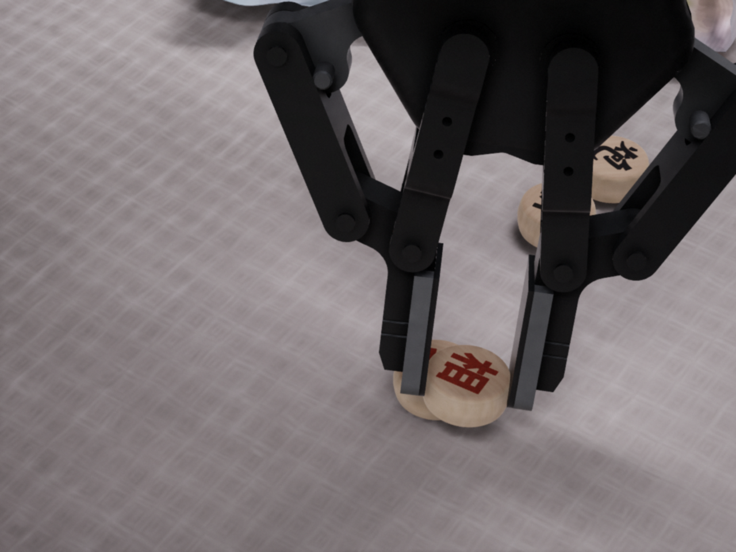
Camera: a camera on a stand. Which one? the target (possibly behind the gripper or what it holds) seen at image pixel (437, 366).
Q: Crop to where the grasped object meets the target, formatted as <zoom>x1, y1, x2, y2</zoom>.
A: <zoom>340, 290, 590, 540</zoom>
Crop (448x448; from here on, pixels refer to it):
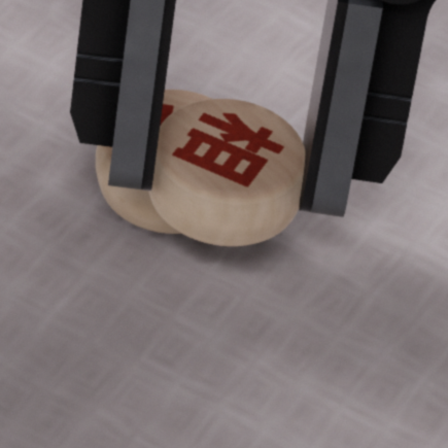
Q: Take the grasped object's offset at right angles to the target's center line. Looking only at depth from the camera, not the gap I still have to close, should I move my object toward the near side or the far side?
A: Toward the far side.
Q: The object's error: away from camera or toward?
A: Toward the camera.
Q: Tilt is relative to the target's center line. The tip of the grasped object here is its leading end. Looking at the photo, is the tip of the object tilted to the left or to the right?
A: To the left.
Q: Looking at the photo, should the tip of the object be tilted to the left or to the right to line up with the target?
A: To the right.
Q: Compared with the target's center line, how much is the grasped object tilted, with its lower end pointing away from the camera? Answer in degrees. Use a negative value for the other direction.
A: -3
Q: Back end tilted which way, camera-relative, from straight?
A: Away from the camera.
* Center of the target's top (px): (174, 136)
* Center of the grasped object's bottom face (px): (222, 197)
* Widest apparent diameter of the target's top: 146 px
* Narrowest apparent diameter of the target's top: 103 px
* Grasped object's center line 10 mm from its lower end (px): (230, 149)
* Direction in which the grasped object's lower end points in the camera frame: [-0.08, 0.77, 0.64]
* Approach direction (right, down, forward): [-0.03, 0.74, 0.67]
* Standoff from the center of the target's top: 0.27 cm
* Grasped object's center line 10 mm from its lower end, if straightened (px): (227, 151)
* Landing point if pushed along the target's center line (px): (221, 209)
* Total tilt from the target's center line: 4°
